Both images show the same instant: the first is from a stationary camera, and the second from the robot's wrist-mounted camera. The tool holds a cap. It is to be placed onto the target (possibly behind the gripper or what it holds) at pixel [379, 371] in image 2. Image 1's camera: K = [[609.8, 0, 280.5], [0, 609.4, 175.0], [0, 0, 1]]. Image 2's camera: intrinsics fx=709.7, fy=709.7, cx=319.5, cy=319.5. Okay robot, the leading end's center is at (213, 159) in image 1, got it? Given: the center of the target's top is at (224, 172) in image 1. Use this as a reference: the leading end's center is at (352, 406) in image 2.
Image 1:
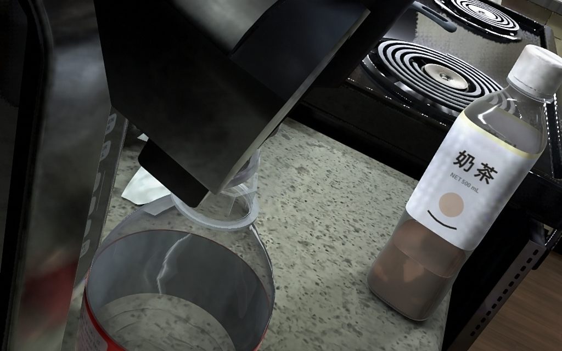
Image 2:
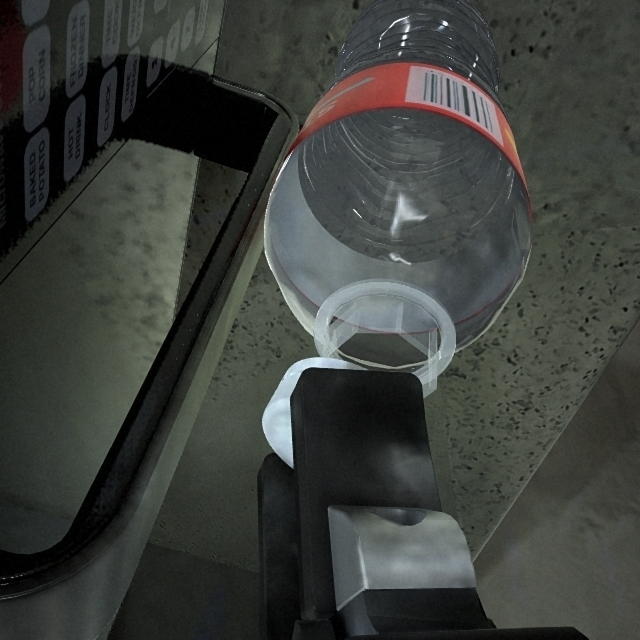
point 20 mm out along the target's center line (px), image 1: (243, 119)
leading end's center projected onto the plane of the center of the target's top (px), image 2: (355, 385)
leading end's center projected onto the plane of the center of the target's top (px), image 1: (208, 175)

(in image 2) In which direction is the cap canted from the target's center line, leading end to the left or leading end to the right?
right

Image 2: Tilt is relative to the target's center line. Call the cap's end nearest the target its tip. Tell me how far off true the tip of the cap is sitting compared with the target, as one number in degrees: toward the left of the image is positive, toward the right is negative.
-15°
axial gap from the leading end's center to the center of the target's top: 5.9 mm

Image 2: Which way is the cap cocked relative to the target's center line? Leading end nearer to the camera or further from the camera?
nearer

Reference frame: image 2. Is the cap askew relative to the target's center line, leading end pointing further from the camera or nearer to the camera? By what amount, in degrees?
nearer, 12 deg
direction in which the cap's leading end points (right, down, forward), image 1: [-0.03, 0.73, 0.68]
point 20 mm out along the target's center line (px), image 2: (369, 449)

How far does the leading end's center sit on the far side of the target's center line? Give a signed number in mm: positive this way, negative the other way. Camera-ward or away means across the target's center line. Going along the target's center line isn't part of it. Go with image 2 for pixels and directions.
4.6

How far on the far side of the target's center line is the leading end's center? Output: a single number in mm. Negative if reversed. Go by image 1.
-4.2

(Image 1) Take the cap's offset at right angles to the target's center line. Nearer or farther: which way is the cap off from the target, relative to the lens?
Nearer
